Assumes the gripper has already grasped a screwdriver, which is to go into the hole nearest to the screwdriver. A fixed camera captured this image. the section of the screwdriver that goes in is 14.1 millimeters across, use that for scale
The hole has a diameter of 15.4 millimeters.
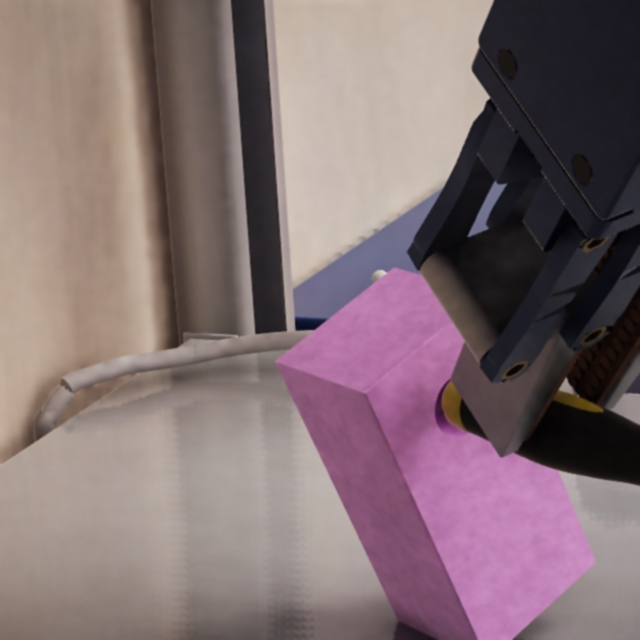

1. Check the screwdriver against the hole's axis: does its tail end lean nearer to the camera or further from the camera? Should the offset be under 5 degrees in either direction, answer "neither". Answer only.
neither

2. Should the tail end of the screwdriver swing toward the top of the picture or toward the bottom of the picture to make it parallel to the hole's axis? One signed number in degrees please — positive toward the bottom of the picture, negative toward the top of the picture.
1

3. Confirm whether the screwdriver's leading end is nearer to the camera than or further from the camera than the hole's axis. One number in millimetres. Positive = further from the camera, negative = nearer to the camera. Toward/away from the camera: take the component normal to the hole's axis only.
-7.4

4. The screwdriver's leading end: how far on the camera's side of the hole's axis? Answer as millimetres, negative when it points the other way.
7.4
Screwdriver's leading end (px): (456, 397)
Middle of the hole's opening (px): (460, 405)
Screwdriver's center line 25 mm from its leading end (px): (528, 420)
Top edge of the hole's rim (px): (470, 374)
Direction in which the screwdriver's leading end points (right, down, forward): [-0.60, -0.18, 0.78]

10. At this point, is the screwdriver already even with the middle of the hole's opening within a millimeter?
No
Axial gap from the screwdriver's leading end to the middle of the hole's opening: 5.9 mm
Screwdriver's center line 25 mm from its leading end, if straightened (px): (528, 421)
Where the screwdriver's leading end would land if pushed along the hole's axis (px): (440, 391)
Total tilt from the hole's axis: 1 degree
